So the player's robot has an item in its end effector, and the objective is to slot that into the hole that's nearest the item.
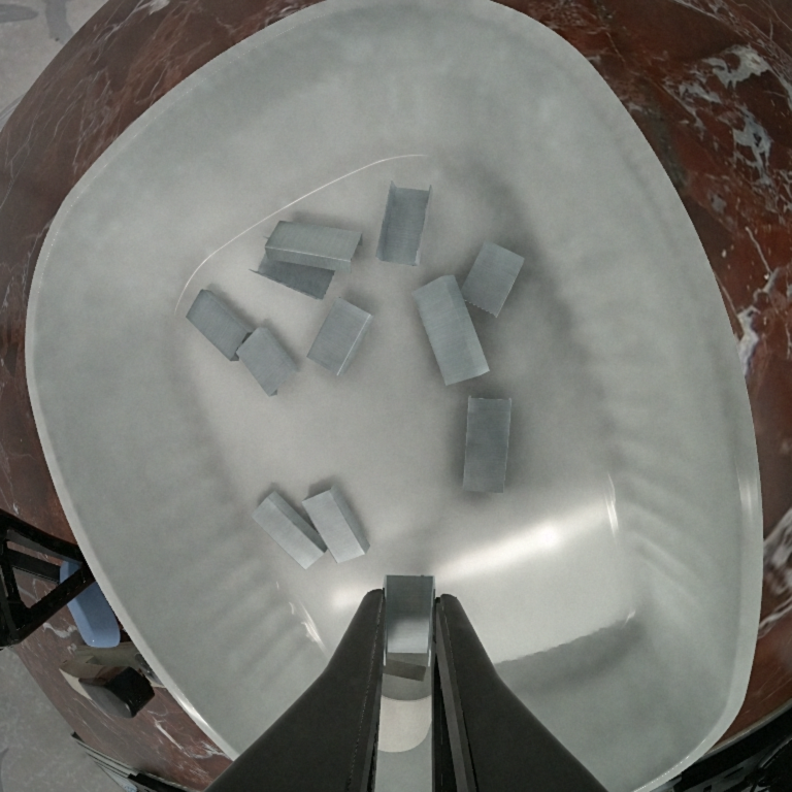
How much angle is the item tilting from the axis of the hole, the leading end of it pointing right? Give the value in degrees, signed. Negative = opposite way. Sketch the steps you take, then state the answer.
Leading end at (407, 658)
20 mm back along its center line: (408, 609)
If it were straight, that would be at (416, 609)
The difference has a component of 8.1 px left
At about 3.81 px/mm, that's 8.1 / 3.81 = 2.1 mm
Its rear end leans asin(2.1 / 20) = 6° that way, so its leading end points right
So: 6

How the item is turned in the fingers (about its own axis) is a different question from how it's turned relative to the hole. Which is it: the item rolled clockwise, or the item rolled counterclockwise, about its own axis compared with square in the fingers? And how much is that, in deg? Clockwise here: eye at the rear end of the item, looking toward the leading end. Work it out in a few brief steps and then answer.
Across its leading end, its midline runs from (384, 657) to (429, 659)
Square in the fingers, that would run from (384, 658) to (429, 658)
So it's rolled about 1° clockwise
So: clockwise, 1°

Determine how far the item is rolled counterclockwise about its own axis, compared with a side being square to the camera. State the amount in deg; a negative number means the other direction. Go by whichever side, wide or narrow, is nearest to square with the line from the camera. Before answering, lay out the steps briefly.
Across its leading end, its midline runs from (384, 657) to (429, 659)
Square to the camera, that would run from (384, 658) to (429, 659)
So it's rolled about 0°
So: 0

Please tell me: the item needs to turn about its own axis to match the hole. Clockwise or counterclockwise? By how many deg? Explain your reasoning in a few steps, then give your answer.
Across its leading end, its midline runs from (384, 657) to (429, 659)
Matched to the hole, that would run from (385, 655) to (429, 661)
So it's rolled about 9° counterclockwise
So: clockwise, 9°

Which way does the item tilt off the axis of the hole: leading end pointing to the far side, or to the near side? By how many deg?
far side, 1°

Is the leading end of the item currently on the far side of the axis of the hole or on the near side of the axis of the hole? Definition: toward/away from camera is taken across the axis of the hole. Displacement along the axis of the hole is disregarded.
near side

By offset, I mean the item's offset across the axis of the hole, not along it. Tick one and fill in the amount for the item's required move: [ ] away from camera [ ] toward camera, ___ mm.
Away from camera, 2.0 mm

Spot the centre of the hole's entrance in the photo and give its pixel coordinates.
(403, 669)

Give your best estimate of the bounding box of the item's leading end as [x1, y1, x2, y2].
[383, 650, 429, 666]

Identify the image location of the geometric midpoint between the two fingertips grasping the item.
(408, 609)

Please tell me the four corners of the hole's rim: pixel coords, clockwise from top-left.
(383, 657), (426, 666), (423, 681), (378, 672)

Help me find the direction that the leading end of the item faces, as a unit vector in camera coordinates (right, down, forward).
[-0.01, 0.99, 0.15]

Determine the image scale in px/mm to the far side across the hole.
2.3

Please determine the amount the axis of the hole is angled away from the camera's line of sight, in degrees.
42°

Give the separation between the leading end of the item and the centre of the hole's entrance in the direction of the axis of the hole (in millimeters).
7.5 mm

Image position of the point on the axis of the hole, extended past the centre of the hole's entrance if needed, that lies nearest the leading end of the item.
(406, 654)

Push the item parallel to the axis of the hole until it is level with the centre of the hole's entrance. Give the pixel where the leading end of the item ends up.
(403, 674)
